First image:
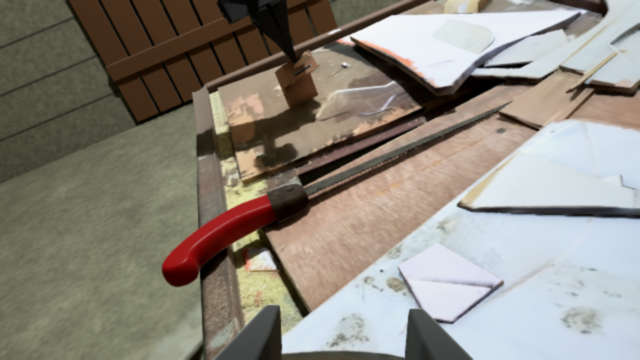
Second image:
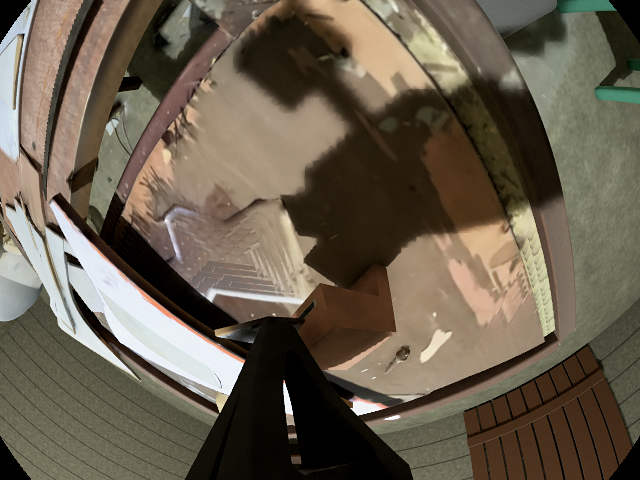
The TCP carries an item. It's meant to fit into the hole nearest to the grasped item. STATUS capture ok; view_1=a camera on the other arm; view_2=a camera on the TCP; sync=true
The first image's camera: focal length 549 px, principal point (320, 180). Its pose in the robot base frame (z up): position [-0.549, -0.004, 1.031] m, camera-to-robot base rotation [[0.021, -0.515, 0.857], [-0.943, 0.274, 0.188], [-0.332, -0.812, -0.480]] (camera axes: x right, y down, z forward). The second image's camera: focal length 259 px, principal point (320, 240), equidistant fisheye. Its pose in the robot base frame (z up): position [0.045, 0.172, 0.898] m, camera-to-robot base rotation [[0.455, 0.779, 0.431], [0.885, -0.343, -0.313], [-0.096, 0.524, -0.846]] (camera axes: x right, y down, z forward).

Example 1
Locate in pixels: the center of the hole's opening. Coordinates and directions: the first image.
(302, 70)

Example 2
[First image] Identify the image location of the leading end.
(299, 65)

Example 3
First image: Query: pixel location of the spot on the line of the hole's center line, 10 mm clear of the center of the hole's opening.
(304, 68)

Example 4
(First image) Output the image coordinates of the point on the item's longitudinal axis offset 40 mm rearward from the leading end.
(306, 52)

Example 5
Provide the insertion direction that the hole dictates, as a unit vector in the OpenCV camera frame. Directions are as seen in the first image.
[-0.30, 0.00, 0.96]

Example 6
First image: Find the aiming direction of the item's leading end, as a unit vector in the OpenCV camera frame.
[-0.22, 0.18, 0.96]

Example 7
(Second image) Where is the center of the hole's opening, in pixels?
(300, 318)

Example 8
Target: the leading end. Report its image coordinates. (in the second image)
(299, 329)

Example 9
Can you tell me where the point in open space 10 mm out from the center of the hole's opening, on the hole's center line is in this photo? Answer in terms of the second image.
(282, 315)

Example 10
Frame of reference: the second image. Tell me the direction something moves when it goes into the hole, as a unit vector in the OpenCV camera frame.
[0.81, 0.29, 0.51]

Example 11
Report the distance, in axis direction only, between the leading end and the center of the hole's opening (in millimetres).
2 mm

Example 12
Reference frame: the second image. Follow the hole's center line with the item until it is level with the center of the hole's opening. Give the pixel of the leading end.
(303, 330)

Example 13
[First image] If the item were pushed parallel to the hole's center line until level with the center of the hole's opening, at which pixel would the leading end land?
(299, 65)

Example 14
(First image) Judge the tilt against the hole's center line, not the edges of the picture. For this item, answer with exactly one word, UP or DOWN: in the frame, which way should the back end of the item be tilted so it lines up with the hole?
DOWN

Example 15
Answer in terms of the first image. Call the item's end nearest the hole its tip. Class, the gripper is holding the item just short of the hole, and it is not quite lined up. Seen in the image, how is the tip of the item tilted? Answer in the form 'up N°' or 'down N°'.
down 10.5°

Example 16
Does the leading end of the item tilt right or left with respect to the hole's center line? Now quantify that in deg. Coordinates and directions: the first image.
Right, 4.3°

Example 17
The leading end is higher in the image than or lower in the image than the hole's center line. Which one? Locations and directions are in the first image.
Higher

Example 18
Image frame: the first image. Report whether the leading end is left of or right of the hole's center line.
Left

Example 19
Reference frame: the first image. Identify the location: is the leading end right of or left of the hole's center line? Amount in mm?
Left, 4 mm

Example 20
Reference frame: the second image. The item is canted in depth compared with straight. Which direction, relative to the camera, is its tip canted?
Away from the camera

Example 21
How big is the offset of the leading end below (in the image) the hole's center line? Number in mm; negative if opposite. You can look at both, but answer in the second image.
5

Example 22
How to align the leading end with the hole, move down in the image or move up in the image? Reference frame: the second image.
Up
